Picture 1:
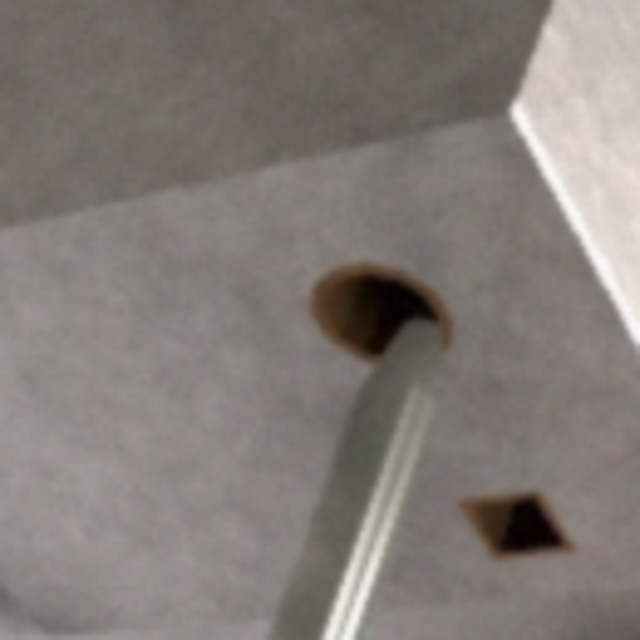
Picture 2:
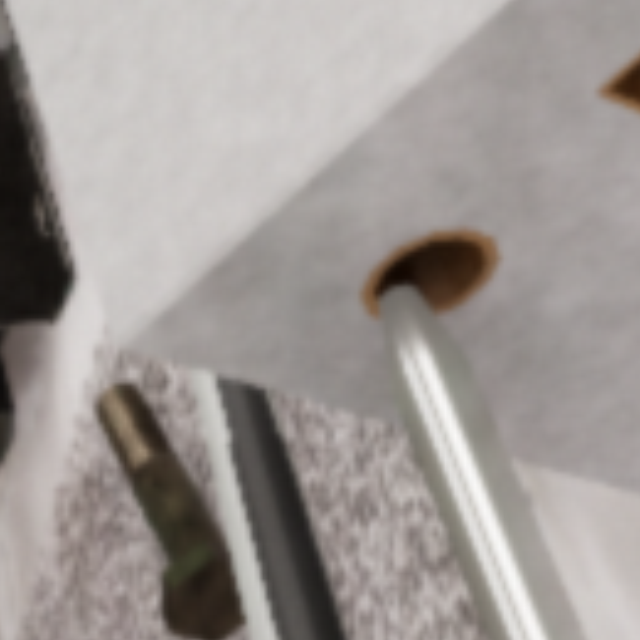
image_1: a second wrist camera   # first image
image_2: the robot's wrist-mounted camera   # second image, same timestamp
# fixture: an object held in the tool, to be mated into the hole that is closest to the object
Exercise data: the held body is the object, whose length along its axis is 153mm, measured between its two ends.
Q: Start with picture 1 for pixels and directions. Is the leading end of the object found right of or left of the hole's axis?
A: Right
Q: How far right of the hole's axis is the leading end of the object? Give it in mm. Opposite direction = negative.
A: +3
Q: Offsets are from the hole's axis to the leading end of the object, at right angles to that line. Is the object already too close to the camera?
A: Yes
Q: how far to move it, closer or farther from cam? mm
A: farther, 3 mm
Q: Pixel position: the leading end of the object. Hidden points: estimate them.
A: (423, 332)
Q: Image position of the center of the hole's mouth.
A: (381, 317)
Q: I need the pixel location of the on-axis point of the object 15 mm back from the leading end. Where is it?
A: (352, 532)
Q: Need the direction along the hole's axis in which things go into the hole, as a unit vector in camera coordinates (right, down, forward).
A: [0.33, -0.83, 0.46]
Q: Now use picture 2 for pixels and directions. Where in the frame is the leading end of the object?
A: (397, 297)
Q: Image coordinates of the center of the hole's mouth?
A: (430, 276)
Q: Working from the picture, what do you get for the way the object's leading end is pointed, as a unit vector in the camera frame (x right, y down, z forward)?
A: [-0.36, -0.66, 0.66]
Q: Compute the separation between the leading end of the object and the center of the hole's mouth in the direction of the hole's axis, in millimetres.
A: 2 mm
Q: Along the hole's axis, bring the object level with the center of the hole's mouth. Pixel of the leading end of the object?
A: (384, 265)
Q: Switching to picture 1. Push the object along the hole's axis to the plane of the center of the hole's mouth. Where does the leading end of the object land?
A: (434, 302)
